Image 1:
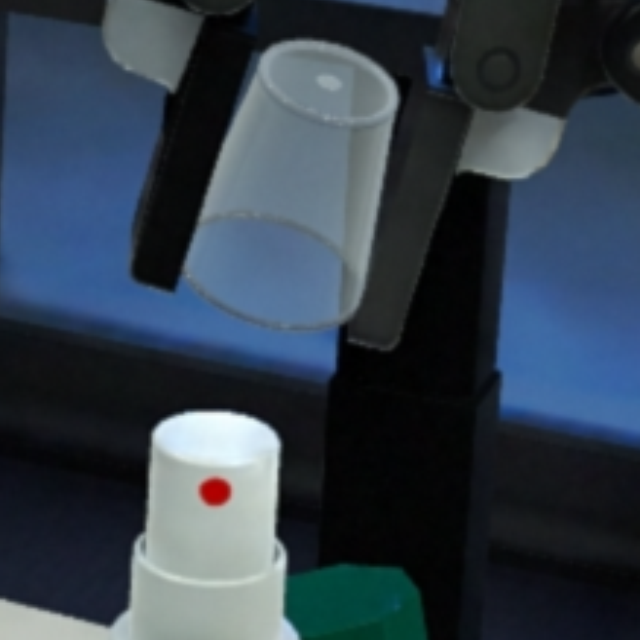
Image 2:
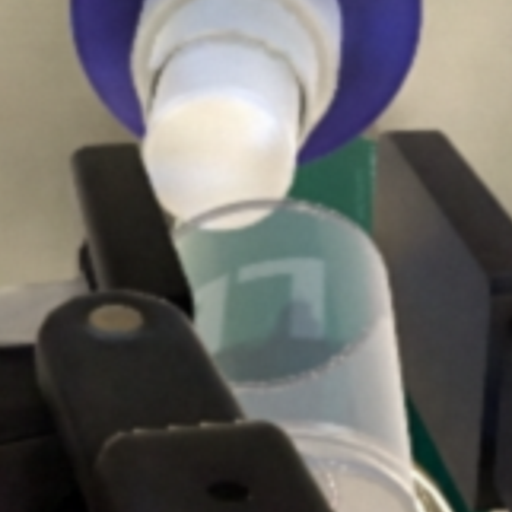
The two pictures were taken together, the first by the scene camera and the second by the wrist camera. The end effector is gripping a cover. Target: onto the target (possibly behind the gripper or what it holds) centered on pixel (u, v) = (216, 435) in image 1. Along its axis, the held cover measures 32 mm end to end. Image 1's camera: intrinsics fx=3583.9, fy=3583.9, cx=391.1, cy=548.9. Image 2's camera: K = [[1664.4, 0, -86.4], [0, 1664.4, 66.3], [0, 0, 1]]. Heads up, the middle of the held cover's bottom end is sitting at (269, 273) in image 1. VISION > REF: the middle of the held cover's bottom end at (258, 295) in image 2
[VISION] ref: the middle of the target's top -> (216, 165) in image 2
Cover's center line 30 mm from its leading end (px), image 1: (326, 89)
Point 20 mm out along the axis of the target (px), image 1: (223, 301)
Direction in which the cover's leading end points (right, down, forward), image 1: [-0.27, 0.75, 0.61]
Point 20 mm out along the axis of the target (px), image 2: (203, 244)
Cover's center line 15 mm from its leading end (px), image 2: (281, 402)
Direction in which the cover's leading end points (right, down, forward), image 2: [0.02, -0.56, 0.83]
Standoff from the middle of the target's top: 25.6 mm
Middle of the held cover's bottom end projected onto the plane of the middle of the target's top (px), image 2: (268, 188)
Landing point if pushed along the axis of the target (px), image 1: (258, 445)

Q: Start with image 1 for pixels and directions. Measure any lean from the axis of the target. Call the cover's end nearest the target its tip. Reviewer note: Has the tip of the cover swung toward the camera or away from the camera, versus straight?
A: The tip has swung 13° away from the camera.

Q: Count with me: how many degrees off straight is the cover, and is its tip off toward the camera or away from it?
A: 13 degrees, away from the camera.

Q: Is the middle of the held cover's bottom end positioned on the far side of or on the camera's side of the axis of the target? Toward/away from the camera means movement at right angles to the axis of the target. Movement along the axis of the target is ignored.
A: Camera's side

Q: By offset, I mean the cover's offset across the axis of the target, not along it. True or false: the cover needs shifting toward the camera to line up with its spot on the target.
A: False

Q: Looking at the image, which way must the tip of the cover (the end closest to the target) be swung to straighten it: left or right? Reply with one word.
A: right

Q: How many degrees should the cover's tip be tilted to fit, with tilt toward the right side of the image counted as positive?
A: 11°

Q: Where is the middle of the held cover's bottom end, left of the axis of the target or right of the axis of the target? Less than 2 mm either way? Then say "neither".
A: Right
